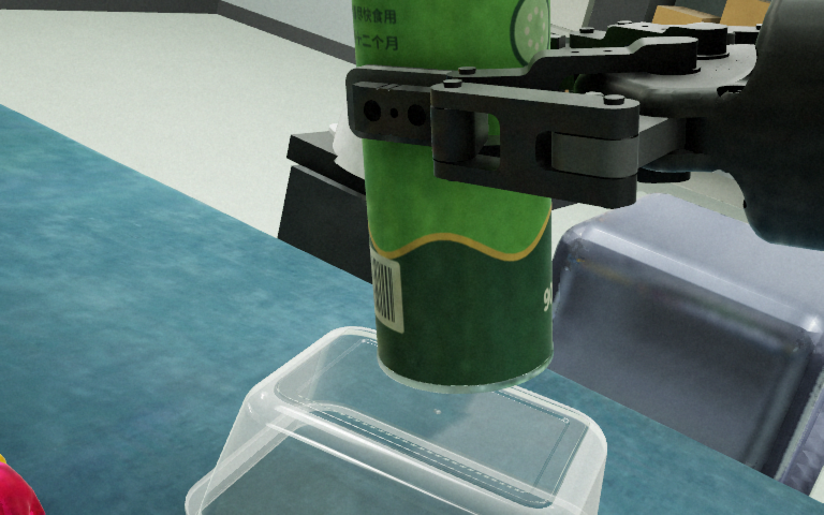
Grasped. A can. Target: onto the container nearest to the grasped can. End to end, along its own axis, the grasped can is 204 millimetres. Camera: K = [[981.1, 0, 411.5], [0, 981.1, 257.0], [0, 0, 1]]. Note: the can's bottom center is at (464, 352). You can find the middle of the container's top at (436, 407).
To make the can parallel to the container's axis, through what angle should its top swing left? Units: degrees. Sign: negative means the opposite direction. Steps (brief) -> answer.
Bottom at (464, 352)
50 mm back along its center line: (459, 224)
If it were straight, that would be at (500, 228)
The difference has a component of 39.9 px left
At about 2.84 px/mm, that's 39.9 / 2.84 = 14.0 mm
Its top leans asin(14.0 / 50) = 16° that way, so its bottom points right
Final answer: -16

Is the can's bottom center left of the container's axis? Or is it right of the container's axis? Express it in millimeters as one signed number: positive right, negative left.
4.4

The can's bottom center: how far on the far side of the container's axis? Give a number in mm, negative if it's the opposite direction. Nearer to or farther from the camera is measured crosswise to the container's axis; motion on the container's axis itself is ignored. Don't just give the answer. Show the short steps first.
Bottom at (464, 352), container at (436, 407)
Gap along the axis ≈ 17.0 mm
Pushed straight on, it lands at (453, 391)
Its miss has a component of 19.5 px away from the camera
Scale that way ≈ 1.29 px/mm
Offset = 19.5 / 1.29 = 15.1 mm
Final answer: 15.1
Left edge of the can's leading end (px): (378, 350)
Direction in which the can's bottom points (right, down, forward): [0.06, 0.94, 0.35]
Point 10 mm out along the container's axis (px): (443, 383)
